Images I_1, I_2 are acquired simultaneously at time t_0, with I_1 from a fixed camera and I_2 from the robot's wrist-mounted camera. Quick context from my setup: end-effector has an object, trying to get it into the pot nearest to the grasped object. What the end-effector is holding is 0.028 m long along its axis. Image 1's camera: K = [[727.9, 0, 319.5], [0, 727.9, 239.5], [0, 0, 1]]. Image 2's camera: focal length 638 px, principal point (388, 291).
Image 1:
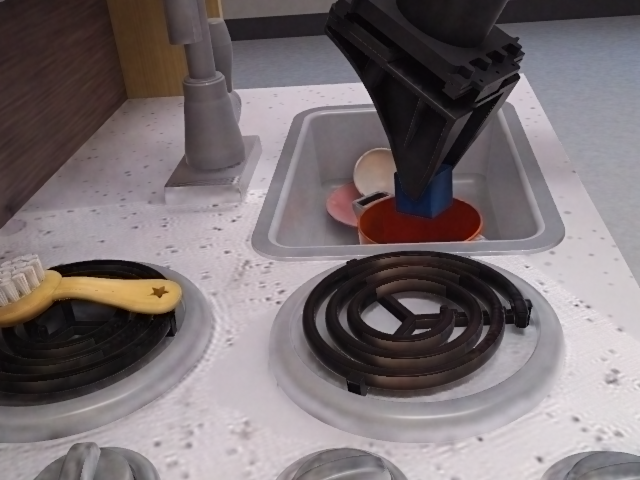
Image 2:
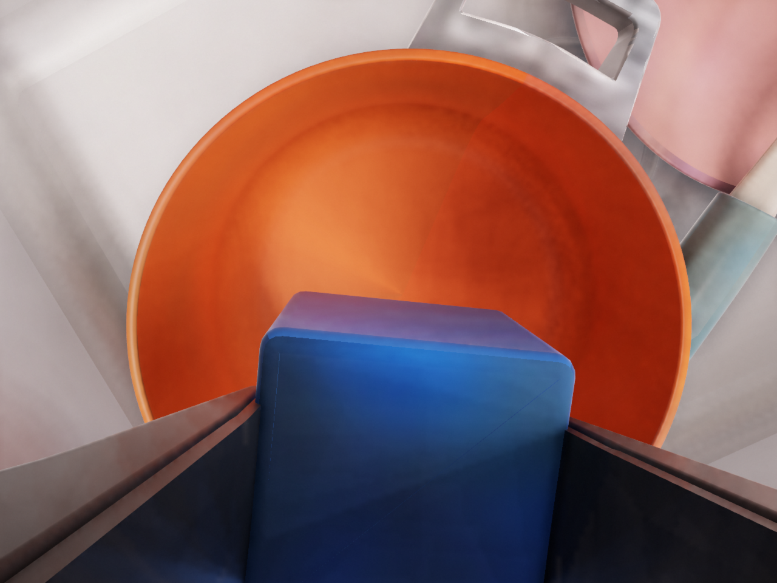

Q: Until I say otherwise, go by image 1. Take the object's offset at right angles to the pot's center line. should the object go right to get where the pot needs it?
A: no
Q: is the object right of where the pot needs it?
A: yes
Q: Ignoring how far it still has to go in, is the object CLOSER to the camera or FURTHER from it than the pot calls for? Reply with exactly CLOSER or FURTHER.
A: CLOSER
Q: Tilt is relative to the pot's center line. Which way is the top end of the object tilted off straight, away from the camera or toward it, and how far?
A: Away from the camera, 3.8 degrees
